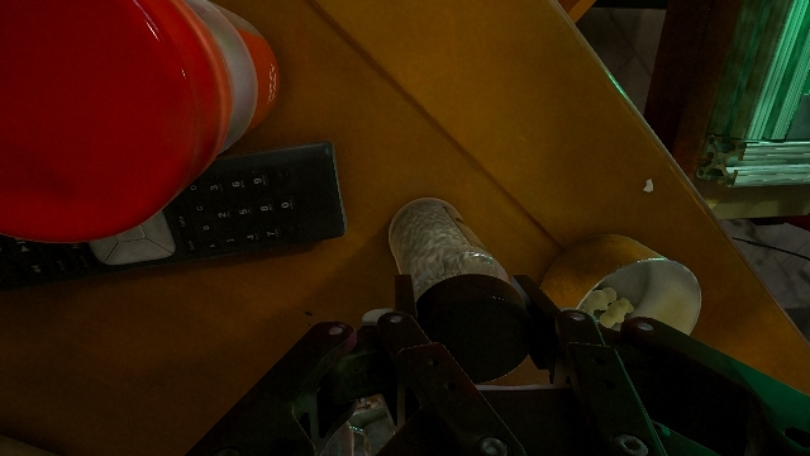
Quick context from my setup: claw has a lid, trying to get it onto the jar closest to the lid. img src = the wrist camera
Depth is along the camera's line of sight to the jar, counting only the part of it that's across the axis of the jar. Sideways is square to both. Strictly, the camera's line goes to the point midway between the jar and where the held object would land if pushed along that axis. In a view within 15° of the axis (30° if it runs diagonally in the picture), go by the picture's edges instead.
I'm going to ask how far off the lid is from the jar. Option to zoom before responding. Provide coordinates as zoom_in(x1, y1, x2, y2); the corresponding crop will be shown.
zoom_in(350, 210, 560, 420)
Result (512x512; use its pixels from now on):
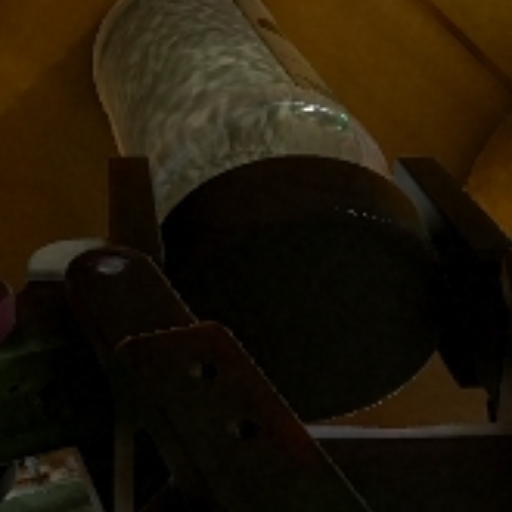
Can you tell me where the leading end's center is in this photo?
[286, 266]
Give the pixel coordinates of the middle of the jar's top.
[272, 221]
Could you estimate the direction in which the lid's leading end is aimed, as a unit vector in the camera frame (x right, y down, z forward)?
[-0.03, -0.50, 0.87]
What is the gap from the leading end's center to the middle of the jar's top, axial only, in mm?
12.4 mm
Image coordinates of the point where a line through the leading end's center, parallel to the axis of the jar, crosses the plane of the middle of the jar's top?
[264, 224]
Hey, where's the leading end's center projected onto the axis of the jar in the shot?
[294, 263]
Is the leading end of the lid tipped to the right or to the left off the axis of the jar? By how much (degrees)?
Right, 10°
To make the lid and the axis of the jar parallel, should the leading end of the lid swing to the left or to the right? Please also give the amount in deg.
Left, 10°
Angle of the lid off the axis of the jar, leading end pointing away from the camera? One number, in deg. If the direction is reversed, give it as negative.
-3
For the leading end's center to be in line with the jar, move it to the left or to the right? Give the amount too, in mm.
Right, 1.4 mm
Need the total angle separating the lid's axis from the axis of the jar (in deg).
11°
